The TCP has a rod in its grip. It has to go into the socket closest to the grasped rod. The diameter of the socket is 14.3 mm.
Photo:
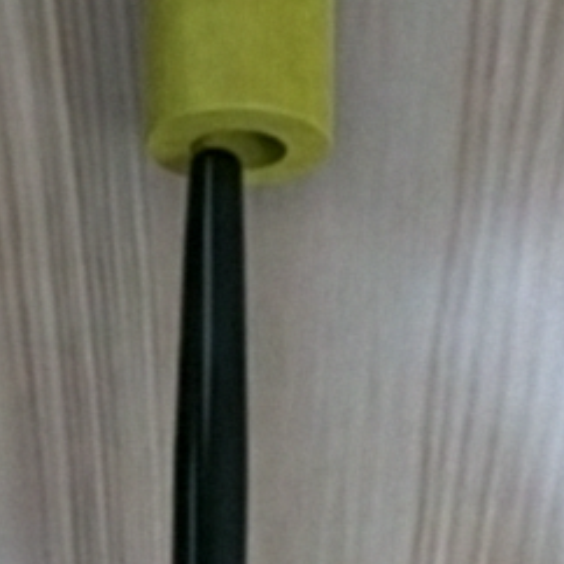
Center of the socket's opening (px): (238, 150)
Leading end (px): (216, 152)
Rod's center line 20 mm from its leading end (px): (213, 291)
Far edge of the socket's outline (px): (237, 170)
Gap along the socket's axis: 0.3 mm
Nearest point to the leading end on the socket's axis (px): (238, 153)
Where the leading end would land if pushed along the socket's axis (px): (216, 150)

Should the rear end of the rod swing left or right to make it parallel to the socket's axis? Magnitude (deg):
1° right

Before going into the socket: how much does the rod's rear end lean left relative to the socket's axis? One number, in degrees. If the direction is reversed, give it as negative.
1

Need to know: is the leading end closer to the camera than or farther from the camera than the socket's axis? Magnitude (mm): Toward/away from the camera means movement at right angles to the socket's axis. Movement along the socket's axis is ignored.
0.1 mm closer

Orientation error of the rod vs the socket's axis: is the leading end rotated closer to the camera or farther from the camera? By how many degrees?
3° farther
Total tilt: 3°
